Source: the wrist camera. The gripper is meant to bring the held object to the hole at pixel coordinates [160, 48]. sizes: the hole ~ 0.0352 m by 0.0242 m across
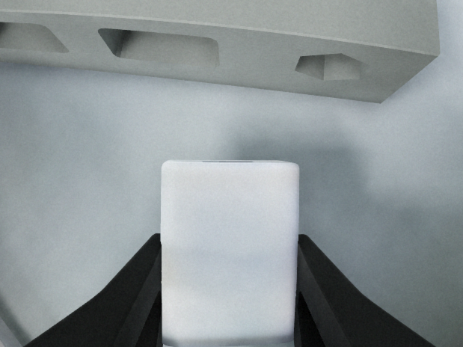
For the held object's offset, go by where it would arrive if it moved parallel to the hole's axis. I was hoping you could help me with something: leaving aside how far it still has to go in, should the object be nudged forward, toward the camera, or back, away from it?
back

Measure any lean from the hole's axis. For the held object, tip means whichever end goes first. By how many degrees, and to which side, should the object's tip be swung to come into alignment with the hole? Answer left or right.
7 degrees, right

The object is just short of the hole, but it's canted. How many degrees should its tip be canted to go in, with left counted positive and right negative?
-7°

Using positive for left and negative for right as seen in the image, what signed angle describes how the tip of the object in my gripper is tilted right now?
7°

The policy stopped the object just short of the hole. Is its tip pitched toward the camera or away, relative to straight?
Its tip is pitched toward the camera.

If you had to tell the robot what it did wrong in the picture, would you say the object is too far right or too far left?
I'd say it's too far right.

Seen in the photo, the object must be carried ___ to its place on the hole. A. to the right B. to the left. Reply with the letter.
B
